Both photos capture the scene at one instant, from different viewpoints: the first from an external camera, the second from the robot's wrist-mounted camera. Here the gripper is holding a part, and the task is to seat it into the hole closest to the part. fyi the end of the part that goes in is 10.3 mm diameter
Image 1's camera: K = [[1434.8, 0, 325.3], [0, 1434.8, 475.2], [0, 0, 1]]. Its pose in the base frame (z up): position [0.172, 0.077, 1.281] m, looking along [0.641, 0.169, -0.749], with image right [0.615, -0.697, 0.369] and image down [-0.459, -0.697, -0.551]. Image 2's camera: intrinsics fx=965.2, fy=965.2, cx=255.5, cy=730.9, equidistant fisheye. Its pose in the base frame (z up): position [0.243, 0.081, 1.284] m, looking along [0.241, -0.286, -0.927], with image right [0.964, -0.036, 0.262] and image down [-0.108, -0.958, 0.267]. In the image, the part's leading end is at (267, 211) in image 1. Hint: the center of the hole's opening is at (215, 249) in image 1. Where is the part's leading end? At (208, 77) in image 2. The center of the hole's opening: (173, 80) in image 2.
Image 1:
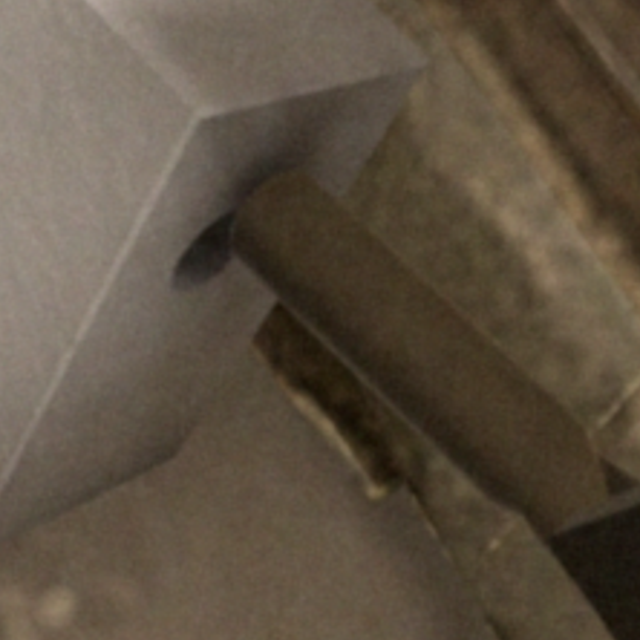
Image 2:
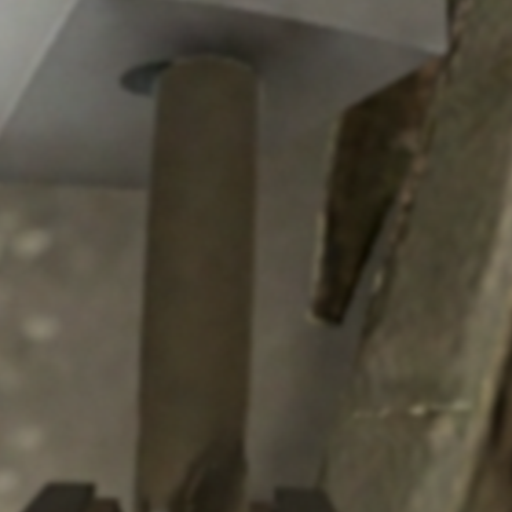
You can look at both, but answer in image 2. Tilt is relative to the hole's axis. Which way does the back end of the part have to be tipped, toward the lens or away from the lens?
Away from the lens
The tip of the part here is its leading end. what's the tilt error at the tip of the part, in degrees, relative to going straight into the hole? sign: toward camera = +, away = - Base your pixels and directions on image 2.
-7°
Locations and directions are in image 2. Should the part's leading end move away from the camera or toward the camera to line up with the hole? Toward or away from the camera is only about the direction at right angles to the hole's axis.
Away
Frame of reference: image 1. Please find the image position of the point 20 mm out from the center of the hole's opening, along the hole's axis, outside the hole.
(358, 398)
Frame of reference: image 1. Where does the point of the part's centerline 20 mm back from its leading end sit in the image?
(417, 351)
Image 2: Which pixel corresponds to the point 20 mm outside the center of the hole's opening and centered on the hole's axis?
(171, 259)
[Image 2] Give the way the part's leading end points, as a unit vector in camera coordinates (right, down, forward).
[0.03, -0.99, -0.15]
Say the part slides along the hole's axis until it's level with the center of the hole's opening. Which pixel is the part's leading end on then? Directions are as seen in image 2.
(209, 61)
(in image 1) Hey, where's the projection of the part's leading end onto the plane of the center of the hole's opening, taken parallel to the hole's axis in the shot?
(253, 197)
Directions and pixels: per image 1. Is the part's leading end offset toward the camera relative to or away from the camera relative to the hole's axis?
Toward
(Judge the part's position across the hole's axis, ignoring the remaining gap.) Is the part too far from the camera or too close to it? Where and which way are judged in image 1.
Too close to the camera, by 2.6 mm.
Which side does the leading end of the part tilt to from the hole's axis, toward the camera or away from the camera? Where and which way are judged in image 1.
Away
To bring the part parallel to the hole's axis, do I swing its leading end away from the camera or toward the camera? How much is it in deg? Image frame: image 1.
Toward, 7°
